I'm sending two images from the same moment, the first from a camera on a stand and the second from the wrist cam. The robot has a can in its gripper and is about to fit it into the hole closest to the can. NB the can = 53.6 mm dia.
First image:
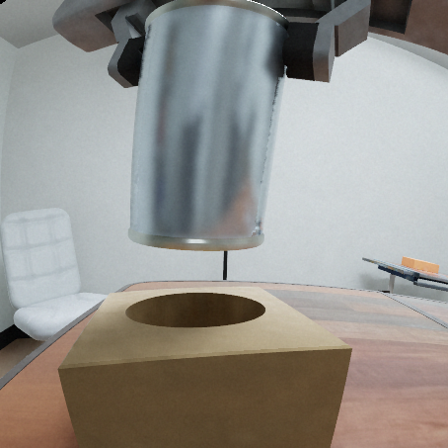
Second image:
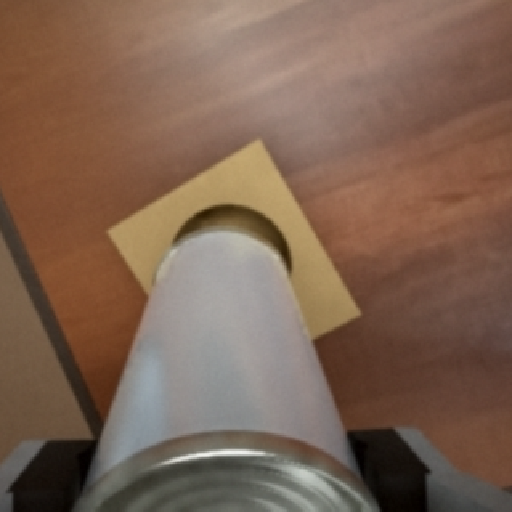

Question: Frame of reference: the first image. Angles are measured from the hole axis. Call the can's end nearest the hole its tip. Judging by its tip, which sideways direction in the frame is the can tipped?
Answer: Left
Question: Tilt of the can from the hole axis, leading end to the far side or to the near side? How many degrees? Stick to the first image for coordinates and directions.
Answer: far side, 11°
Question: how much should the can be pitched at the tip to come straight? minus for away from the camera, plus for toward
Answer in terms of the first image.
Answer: +11°
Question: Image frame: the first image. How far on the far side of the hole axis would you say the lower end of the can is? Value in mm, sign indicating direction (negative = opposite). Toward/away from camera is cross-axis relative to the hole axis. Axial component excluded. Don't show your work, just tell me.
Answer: 0.0
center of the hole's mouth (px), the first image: [195, 306]
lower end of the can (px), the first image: [196, 235]
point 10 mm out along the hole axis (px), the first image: [195, 282]
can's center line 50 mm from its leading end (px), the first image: [207, 112]
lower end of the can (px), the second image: [222, 289]
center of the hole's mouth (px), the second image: [229, 265]
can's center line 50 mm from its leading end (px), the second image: [223, 388]
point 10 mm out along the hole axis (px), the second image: [227, 272]
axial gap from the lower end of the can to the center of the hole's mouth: 29.6 mm
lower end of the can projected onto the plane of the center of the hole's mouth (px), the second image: [229, 265]
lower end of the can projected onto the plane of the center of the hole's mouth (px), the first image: [195, 306]
